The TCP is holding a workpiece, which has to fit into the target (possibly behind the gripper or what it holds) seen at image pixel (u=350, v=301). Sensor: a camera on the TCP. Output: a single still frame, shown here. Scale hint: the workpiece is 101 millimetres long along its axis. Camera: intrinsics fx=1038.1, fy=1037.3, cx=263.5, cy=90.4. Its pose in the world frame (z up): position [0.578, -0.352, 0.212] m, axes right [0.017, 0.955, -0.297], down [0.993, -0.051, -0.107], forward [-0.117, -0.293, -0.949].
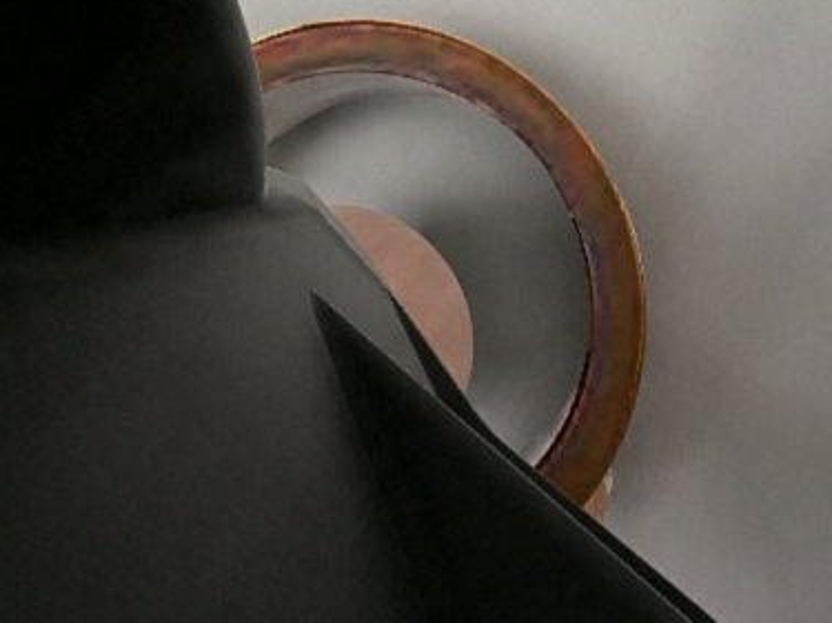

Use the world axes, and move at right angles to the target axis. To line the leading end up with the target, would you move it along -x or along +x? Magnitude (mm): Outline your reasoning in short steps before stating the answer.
Move right ≈ 1.1 mm, along [0.02, 1.00, 0.00]
Move down in the image ≈ -5.4 mm, along [1.00, -0.02, 0.00]
x: 1.1 × 0.02 + -5.4 × 1.0 = -5.4 mm
So: -x, 5.4 mm
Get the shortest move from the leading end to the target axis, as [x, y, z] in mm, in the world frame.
[-5.4, 1.2, 0.0]
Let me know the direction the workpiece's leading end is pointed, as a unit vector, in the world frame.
[-0.02, -0.01, -1.00]
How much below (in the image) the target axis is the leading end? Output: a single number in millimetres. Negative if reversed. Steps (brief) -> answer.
Leading end at (340, 337), target at (350, 301)
Gap along the axis ≈ 3.2 mm
Pushed straight in, it lands at (344, 334)
Its miss has a component of 33.3 px down in the image
Scale that way ≈ 6.11 px/mm
Offset = 33.3 / 6.11 = 5.5 mm
So: 5.5
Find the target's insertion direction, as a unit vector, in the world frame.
[0.00, 0.00, -1.00]
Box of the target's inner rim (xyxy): [139, 72, 592, 541]
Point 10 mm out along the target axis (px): (337, 307)
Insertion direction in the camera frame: [0.30, 0.11, 0.95]
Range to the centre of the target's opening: 17.7 cm
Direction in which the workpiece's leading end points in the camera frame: [0.29, 0.09, 0.95]
